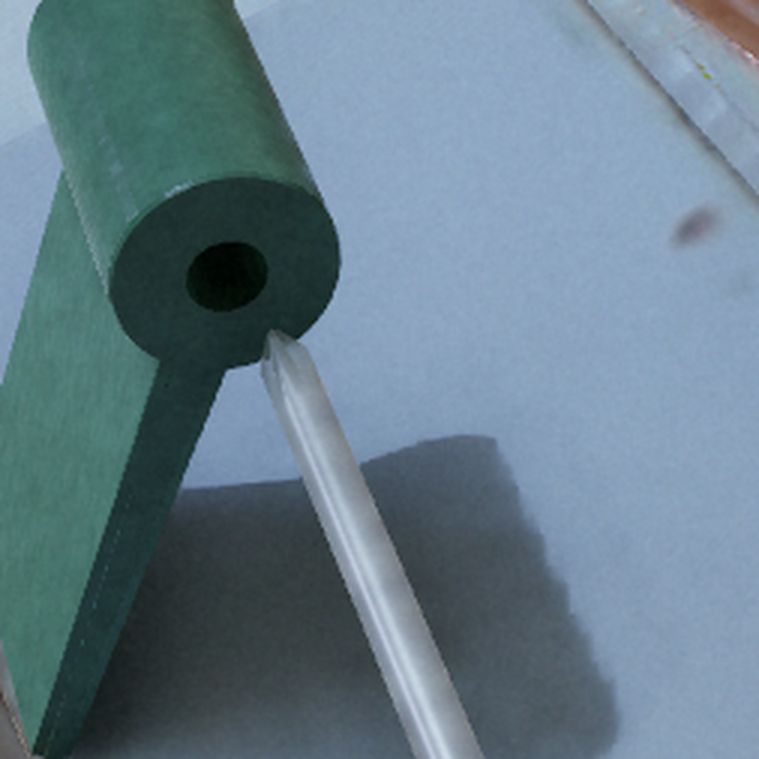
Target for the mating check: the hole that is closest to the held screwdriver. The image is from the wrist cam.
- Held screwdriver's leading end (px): (271, 330)
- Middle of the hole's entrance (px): (227, 276)
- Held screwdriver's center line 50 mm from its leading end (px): (423, 699)
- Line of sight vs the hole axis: 37.9 degrees
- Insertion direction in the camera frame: [-0.31, -0.67, 0.67]
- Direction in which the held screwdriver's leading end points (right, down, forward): [-0.31, -0.66, 0.68]

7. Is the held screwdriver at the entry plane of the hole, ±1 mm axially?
No
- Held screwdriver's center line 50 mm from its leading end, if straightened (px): (424, 706)
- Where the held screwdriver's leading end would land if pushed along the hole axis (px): (262, 308)

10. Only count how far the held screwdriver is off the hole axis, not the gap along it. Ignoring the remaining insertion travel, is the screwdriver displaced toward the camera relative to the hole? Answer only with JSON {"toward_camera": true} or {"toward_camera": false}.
{"toward_camera": false}

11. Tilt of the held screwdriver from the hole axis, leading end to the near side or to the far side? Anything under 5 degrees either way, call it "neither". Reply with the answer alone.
neither
